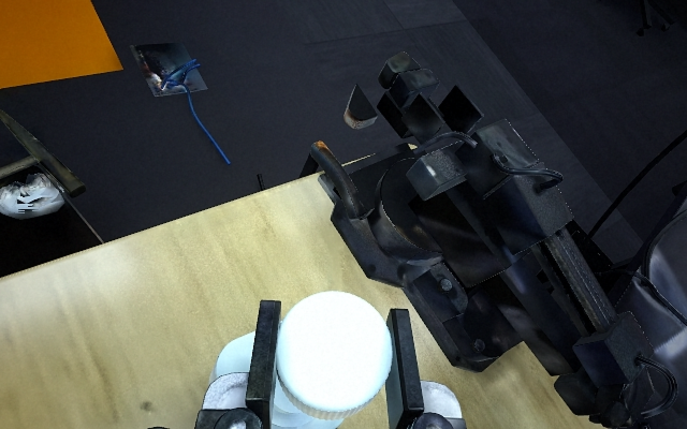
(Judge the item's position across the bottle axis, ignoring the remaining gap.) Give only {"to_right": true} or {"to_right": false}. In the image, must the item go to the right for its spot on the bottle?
{"to_right": false}

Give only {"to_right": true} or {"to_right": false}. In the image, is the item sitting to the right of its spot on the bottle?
{"to_right": true}

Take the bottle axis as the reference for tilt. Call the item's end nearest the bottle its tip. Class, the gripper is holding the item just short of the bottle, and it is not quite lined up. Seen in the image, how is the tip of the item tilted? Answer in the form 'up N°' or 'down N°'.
down 5°

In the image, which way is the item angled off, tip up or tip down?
Tip down

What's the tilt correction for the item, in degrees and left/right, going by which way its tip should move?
14° left

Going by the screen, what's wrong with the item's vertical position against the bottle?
It's high

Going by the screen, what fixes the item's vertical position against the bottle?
Bring it lower
